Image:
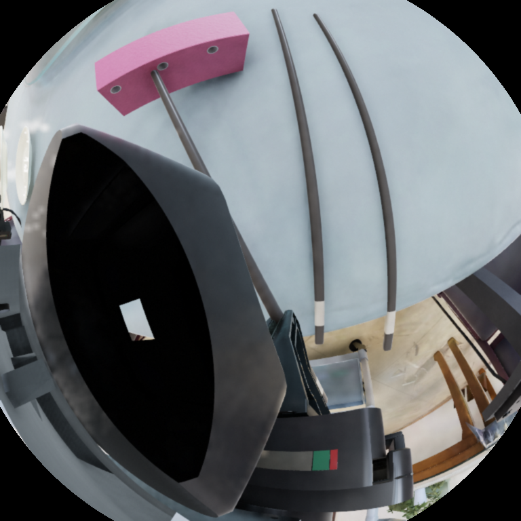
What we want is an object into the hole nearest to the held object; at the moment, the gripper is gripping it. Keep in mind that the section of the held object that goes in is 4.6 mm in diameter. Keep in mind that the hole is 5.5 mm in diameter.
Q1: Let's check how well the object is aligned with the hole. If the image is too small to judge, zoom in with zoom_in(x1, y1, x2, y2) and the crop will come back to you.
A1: zoom_in(90, 30, 190, 130)
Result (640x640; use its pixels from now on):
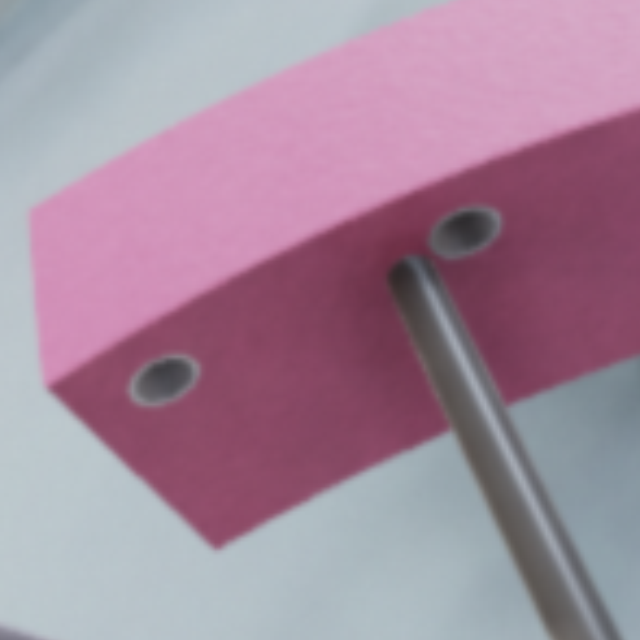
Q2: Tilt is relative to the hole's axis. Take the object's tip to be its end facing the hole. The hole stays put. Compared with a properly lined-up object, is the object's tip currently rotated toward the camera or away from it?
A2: The tip is rotated 4° toward the camera.
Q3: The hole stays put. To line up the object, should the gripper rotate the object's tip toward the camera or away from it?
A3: Rotate the tip 4° away from the camera.
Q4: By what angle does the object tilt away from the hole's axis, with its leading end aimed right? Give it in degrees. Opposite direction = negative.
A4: -5
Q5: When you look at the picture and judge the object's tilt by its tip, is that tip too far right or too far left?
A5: The tip is too far left.
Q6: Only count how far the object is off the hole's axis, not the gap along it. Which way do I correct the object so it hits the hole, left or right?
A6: right
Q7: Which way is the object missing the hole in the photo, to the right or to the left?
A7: It's missing it to the left.
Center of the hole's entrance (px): x=464, y=232
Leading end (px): x=406, y=266
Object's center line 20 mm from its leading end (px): x=475, y=412
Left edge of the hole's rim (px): x=433, y=243
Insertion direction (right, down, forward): [-0.36, -0.90, -0.25]
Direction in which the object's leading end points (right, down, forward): [-0.43, -0.85, -0.32]
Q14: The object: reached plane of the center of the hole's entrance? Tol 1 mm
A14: Yes
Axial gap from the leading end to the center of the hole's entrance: 0.8 mm
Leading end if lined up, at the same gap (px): x=466, y=237
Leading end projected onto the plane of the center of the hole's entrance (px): x=404, y=261
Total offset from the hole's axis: 5.6 mm
